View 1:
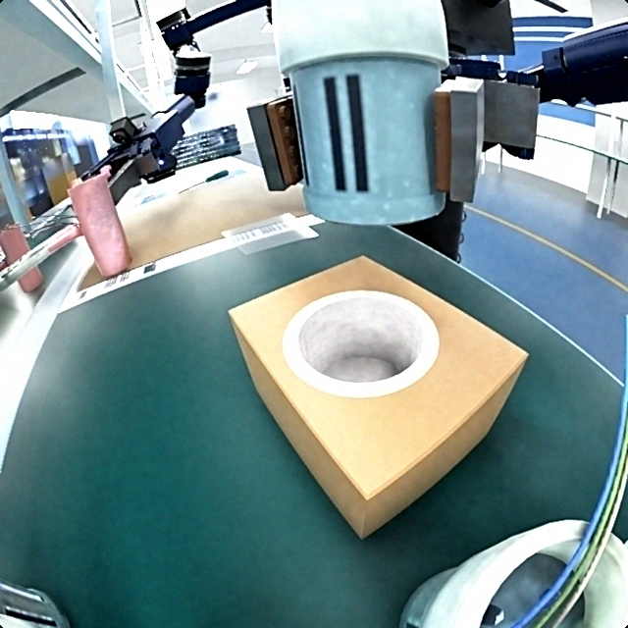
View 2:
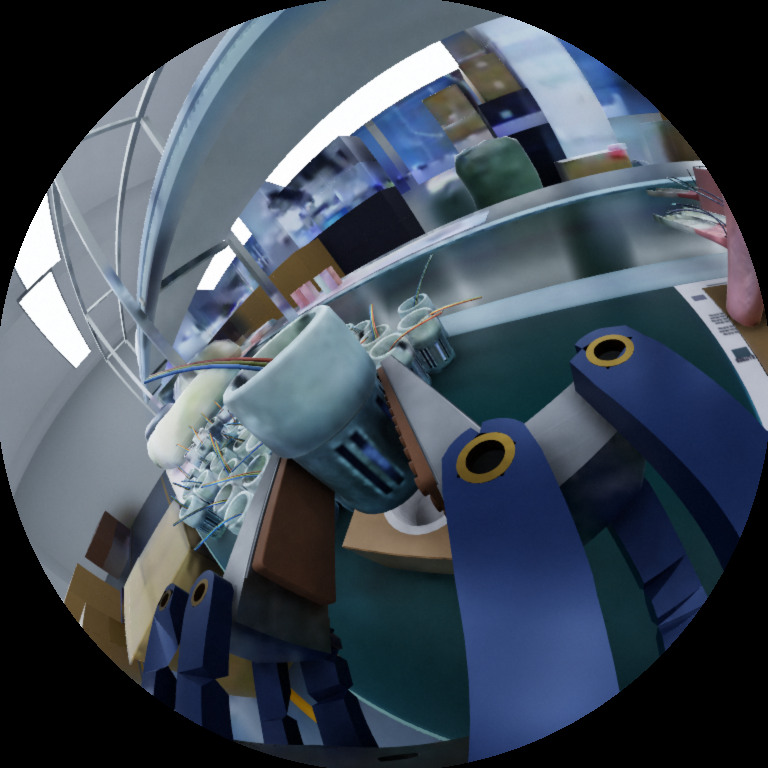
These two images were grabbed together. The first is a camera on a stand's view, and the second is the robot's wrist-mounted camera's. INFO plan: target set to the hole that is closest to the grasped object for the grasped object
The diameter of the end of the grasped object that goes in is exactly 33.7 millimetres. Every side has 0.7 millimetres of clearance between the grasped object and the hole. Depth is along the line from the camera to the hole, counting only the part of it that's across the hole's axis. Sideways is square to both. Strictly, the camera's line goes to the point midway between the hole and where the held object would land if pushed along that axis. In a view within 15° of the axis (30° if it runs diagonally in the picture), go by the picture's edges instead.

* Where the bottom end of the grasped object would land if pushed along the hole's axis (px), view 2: (428, 507)
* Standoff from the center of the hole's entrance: 34 mm
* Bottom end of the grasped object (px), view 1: (374, 202)
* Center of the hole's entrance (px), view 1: (360, 333)
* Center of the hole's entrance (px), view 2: (423, 489)
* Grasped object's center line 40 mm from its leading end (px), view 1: (360, 37)
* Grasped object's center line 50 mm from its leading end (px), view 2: (277, 355)
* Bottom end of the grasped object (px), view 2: (385, 468)
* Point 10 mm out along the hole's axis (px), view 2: (412, 478)
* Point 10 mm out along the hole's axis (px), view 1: (360, 304)
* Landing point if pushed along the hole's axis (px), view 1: (375, 313)
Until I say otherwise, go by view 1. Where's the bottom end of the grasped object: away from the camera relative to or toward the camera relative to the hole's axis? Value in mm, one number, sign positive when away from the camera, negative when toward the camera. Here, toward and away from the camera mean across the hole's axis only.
+9
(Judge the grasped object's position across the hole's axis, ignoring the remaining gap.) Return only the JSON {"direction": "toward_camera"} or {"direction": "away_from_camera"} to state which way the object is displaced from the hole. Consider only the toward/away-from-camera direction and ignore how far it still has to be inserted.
{"direction": "away_from_camera"}
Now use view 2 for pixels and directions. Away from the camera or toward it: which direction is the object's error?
Toward the camera.
